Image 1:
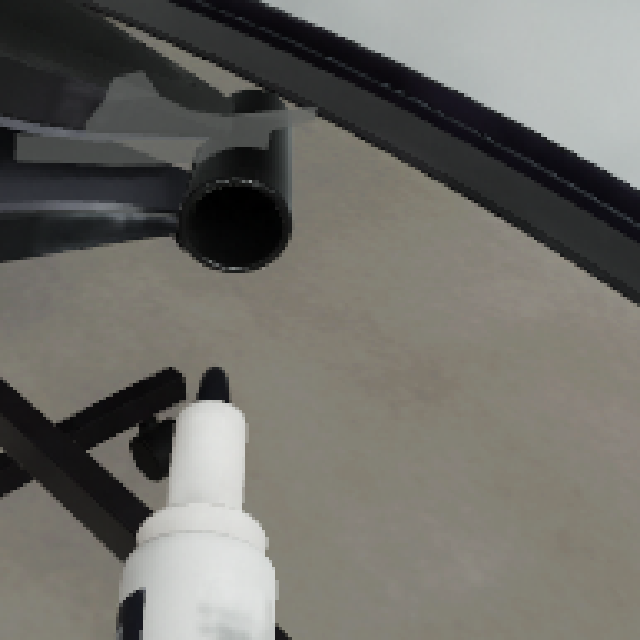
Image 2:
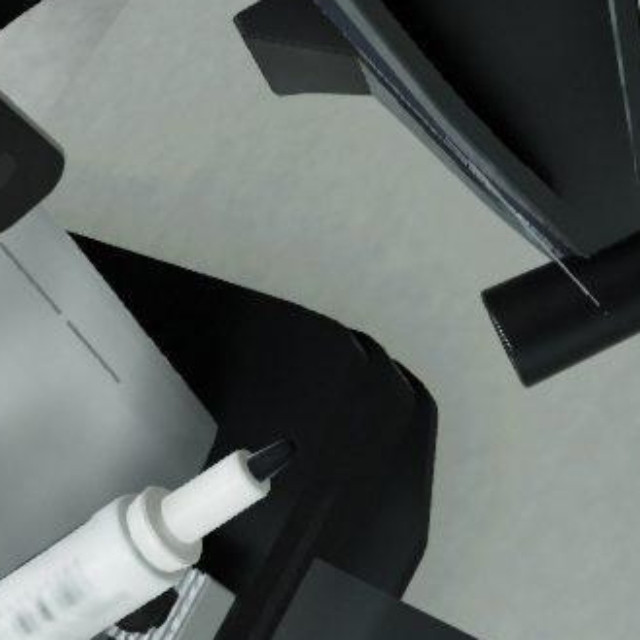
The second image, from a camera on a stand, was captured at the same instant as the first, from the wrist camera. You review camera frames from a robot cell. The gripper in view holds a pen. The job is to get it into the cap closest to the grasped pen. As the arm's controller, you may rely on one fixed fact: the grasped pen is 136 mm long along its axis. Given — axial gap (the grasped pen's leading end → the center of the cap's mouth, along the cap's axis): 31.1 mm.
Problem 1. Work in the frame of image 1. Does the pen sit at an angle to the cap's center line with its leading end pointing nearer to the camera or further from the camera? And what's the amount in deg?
nearer, 15°

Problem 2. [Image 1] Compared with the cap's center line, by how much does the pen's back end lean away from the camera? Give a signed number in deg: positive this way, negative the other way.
+15

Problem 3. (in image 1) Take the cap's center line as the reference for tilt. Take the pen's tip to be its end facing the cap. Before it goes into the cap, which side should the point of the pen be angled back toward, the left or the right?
It should be angled back toward the right.
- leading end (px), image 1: (216, 368)
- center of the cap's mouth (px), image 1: (234, 227)
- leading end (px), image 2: (296, 443)
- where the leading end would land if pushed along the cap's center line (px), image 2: (504, 346)
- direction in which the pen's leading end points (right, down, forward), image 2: [0.78, -0.53, -0.34]
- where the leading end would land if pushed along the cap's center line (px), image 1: (234, 238)
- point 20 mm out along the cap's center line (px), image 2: (365, 404)
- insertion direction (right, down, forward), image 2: [0.89, -0.43, -0.14]
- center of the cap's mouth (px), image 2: (502, 340)
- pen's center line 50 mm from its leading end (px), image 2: (37, 612)

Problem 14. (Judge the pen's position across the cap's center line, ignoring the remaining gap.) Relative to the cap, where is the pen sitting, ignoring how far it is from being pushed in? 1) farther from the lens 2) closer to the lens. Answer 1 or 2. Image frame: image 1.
1

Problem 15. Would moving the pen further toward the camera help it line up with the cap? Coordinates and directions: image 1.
Yes
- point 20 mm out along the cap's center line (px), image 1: (223, 304)

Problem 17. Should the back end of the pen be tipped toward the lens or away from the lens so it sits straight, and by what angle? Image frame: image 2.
Toward the lens, 13°
